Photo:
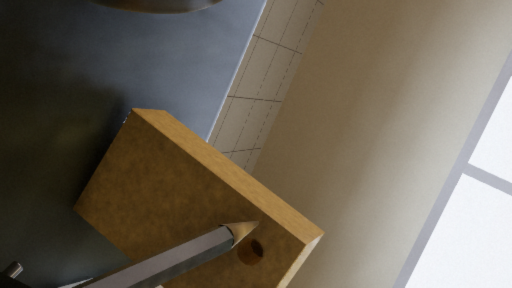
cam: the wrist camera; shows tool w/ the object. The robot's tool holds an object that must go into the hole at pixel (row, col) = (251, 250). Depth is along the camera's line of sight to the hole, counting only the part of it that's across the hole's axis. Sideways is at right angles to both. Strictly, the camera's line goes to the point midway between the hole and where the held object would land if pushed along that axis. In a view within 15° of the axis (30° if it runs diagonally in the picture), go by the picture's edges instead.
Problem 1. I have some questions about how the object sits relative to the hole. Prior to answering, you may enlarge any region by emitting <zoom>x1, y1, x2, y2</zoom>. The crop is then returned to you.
<zoom>200, 148, 340, 288</zoom>
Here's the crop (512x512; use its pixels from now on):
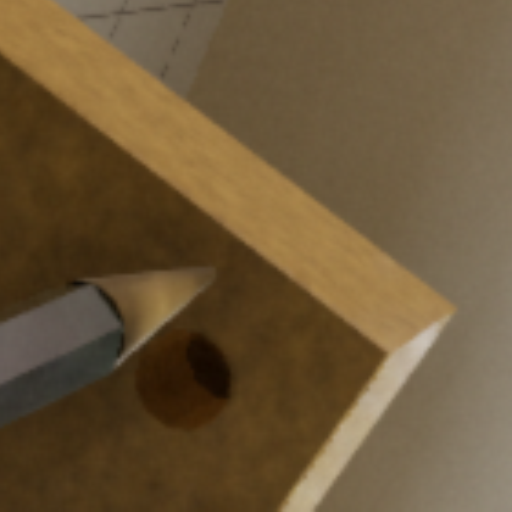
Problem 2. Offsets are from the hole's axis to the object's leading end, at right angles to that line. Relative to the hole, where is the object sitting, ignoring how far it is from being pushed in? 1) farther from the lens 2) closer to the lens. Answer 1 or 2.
2
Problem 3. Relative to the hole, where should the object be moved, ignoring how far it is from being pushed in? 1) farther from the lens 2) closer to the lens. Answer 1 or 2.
1
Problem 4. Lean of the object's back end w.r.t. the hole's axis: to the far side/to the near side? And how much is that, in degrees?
16 degrees to the far side
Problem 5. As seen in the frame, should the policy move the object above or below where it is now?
Below
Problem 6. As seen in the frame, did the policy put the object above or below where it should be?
Above
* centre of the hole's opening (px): (183, 380)
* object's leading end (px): (211, 272)
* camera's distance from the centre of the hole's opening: 17.7 cm
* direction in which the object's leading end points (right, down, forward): [0.54, -0.14, 0.83]
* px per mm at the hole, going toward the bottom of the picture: 12.9
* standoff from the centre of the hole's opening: 7.4 mm
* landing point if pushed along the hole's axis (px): (243, 258)
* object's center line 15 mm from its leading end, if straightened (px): (139, 303)
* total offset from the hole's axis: 10.9 mm
